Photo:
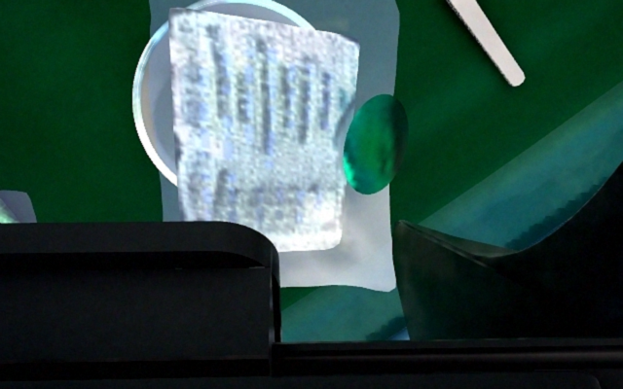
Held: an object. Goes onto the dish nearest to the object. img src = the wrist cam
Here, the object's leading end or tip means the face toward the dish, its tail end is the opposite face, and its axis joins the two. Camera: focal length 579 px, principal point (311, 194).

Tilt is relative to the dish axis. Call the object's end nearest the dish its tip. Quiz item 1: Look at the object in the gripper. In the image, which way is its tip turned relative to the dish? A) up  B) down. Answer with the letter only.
B
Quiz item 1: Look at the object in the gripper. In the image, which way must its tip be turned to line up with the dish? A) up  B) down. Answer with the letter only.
A
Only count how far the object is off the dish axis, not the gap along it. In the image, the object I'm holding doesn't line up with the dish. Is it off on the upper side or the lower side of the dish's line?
upper
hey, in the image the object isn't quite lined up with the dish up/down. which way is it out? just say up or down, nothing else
up
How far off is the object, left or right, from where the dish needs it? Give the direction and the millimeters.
13.8 mm right
